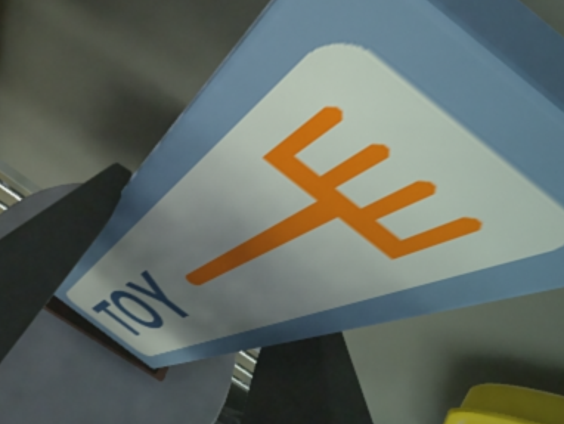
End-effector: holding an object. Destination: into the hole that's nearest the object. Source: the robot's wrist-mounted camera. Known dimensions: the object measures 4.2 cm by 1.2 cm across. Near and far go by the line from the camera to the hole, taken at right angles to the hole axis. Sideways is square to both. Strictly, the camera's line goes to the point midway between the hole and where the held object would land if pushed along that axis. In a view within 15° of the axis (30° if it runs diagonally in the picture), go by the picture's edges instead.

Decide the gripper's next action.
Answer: Roll the object 5° counterclockwise, as seen from its back end. Then slide it straight in.
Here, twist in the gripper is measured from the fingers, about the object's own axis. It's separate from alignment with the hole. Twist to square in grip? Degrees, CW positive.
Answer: -6°
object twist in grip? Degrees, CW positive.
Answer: +6°
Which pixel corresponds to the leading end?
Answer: [109, 313]
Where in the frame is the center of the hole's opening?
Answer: [107, 316]
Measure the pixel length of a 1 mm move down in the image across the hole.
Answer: 3.2
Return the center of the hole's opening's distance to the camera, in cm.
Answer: 14.8 cm
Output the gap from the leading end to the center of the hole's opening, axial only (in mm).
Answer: 3.4 mm
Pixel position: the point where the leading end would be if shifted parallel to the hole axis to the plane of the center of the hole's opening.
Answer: [106, 315]
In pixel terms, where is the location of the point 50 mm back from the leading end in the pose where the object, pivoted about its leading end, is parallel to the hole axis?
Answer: [179, 270]
